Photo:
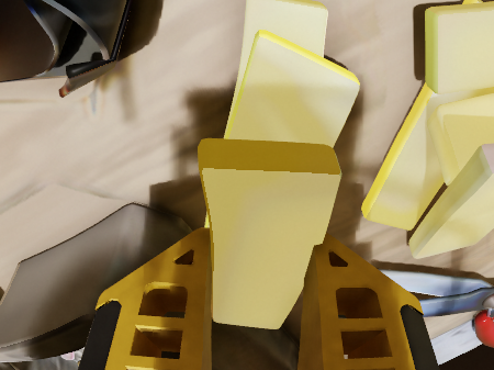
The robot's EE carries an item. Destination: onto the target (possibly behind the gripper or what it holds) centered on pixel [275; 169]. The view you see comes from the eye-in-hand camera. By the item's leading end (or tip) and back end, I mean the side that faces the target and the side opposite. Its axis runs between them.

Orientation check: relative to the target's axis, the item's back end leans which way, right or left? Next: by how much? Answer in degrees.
Left, 6 deg
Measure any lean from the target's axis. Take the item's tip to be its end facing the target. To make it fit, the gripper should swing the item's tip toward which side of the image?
Left
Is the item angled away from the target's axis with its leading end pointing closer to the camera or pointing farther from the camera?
Closer
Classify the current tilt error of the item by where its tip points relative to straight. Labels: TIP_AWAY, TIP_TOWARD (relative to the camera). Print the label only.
TIP_TOWARD
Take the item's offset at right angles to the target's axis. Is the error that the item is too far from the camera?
Yes
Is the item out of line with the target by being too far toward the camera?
No
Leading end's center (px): [257, 247]
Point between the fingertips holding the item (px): [260, 233]
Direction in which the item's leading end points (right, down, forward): [0.01, -0.72, 0.70]
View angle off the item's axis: 60 deg
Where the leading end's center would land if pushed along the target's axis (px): [254, 221]
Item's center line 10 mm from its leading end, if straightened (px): [260, 272]
